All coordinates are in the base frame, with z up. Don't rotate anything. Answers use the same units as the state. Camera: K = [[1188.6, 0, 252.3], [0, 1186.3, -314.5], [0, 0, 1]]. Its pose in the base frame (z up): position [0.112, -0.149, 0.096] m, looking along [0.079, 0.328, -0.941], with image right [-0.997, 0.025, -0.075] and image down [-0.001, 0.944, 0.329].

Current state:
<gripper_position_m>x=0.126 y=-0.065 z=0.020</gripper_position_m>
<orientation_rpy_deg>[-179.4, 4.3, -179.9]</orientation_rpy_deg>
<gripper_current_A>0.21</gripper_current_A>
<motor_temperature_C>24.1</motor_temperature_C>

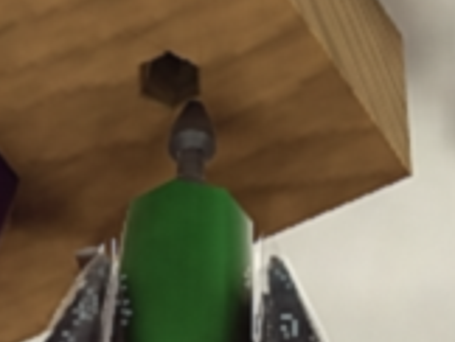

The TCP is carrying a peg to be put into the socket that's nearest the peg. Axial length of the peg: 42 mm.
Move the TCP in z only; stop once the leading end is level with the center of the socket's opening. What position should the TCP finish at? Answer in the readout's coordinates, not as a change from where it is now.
x=0.126 y=-0.065 z=0.019

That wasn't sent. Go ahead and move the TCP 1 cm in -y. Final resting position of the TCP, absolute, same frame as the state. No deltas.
x=0.126 y=-0.075 z=0.020

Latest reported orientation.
[-179.4, 4.3, -179.9]
